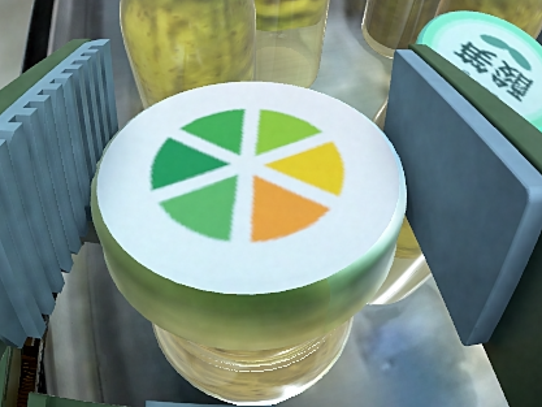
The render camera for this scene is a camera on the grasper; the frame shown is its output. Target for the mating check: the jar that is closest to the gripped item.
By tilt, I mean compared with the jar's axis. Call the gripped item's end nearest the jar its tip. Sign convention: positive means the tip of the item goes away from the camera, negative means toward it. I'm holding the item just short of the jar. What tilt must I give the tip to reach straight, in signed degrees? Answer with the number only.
16
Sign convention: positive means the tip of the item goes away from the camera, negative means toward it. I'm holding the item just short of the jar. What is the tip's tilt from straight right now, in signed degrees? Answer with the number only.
-16
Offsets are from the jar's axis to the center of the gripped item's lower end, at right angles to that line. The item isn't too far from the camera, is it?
Yes, it is.
